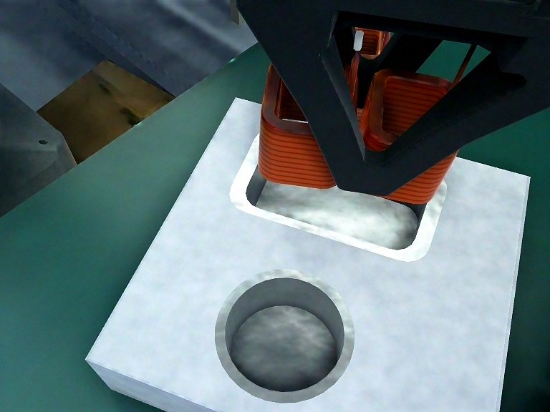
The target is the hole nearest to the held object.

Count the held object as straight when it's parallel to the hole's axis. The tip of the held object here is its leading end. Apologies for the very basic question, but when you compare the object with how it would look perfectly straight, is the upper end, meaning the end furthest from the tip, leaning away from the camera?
Yes
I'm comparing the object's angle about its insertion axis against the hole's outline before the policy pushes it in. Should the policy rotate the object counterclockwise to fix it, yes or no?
No.
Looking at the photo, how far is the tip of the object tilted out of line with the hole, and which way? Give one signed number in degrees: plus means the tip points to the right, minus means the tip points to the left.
-4°
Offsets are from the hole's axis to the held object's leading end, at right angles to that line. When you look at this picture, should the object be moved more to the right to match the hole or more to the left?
left
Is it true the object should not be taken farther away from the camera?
Yes
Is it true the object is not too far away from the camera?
No
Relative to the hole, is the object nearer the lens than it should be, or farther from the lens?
Farther
